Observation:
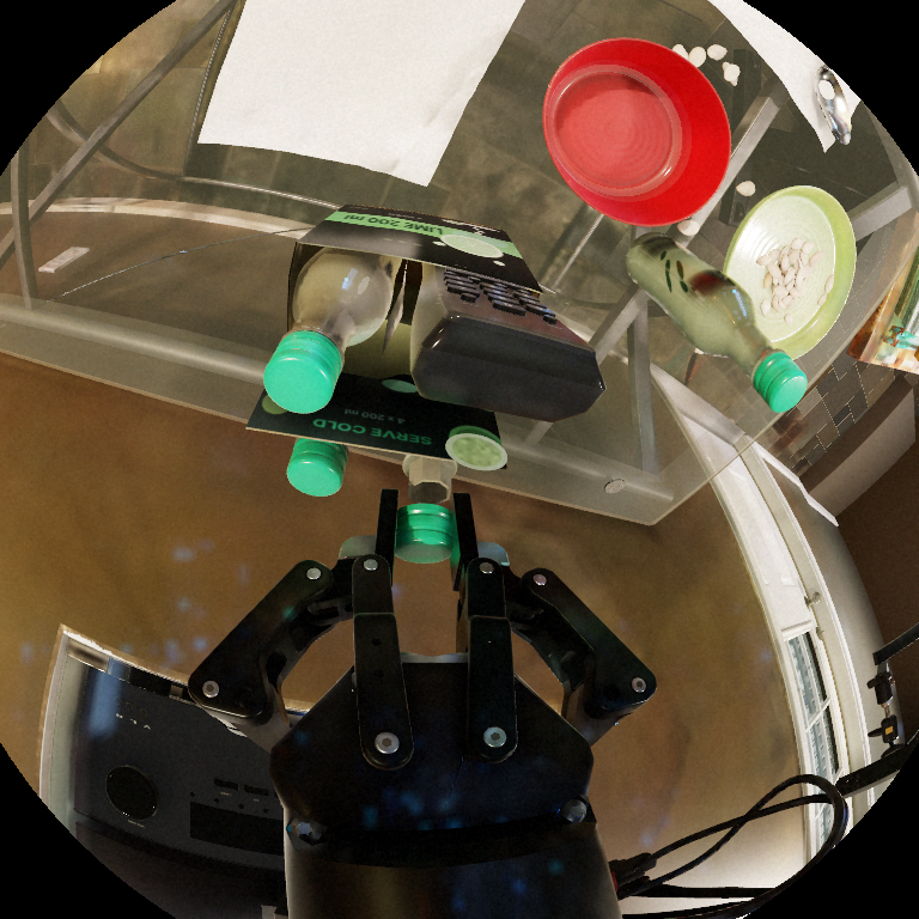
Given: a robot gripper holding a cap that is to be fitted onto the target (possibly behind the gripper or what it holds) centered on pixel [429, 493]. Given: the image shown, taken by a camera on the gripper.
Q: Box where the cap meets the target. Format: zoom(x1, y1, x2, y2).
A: zoom(350, 440, 490, 580)
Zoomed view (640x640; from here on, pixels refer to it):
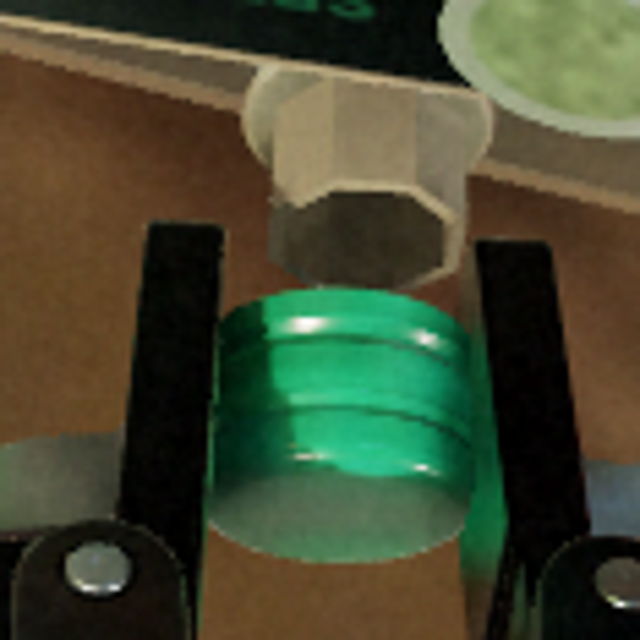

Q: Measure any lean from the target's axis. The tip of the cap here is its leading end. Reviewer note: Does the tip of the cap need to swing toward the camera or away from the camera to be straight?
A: The tip needs to swing 5° away from the camera.

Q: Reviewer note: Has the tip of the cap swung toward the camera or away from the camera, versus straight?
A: The tip has swung 5° toward the camera.

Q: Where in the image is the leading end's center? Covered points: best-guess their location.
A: (339, 352)

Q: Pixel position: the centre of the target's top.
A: (366, 241)

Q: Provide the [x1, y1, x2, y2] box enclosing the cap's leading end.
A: [202, 284, 477, 411]

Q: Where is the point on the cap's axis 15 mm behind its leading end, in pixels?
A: (338, 502)

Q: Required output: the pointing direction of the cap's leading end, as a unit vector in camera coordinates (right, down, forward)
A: [-0.04, -0.80, 0.59]

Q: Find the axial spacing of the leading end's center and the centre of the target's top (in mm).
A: 13.6 mm

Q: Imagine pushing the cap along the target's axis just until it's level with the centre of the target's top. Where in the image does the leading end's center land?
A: (342, 234)

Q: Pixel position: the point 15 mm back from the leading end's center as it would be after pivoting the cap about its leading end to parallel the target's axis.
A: (336, 496)
